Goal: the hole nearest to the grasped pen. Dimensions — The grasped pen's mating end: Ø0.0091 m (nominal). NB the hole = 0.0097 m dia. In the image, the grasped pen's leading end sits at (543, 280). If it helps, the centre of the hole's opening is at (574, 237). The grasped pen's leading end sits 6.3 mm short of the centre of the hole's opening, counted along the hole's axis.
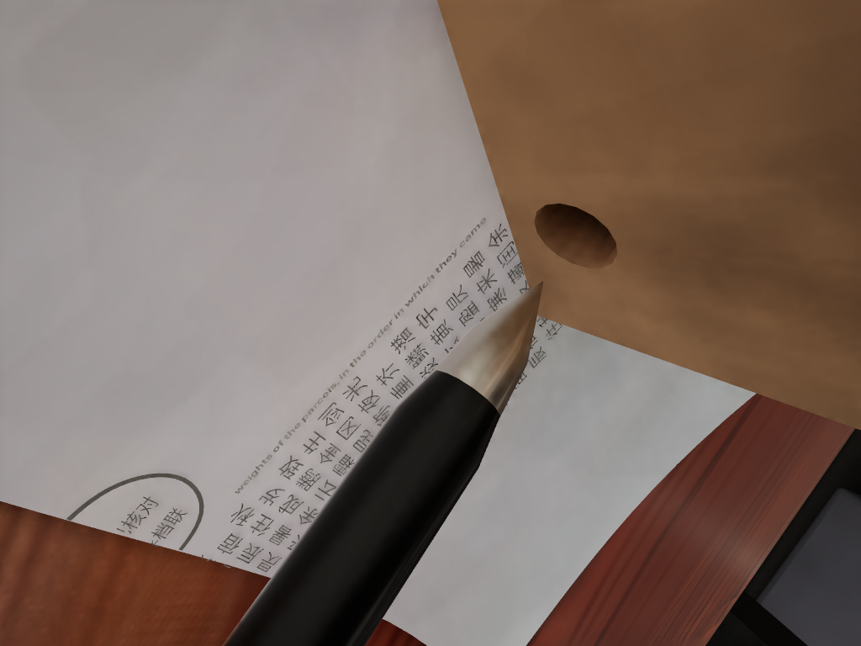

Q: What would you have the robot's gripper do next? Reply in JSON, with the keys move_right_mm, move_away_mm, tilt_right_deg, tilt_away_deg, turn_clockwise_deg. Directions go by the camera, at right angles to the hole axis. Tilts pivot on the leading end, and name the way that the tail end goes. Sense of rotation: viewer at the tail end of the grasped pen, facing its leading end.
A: {"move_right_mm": 0.2, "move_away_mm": -0.4, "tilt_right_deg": 1, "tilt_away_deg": -2, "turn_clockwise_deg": 0}
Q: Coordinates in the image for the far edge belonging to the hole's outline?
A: (560, 257)
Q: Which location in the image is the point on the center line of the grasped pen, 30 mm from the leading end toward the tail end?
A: (374, 529)
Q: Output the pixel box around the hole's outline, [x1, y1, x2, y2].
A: [534, 203, 617, 268]
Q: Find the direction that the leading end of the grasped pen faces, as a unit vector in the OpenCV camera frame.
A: [0.57, -0.77, 0.30]
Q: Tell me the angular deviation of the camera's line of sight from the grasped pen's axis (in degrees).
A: 63°
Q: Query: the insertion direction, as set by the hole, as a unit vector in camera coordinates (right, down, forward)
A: [0.55, -0.76, 0.33]
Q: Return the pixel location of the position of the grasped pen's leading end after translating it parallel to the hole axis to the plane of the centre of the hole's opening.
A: (571, 238)
